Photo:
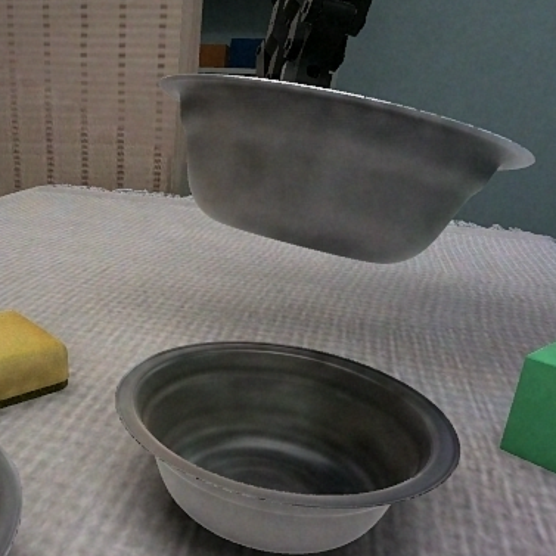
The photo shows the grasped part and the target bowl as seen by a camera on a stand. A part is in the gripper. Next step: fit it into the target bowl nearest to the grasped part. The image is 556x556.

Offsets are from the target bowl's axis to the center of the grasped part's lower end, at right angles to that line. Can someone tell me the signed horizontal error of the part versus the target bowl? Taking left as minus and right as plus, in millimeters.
-1.9 mm
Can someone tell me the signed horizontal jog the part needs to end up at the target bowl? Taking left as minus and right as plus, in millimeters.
+1.9 mm
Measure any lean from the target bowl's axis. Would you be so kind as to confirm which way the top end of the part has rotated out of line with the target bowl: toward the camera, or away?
Away
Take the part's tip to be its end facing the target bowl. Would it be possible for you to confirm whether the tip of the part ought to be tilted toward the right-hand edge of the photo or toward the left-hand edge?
It ought to be tilted toward the right-hand edge.
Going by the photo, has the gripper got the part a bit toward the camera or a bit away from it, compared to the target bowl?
A bit away from the camera, 11.7 mm.
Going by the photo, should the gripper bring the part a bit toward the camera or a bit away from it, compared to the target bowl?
A bit toward the camera, 11.7 mm.
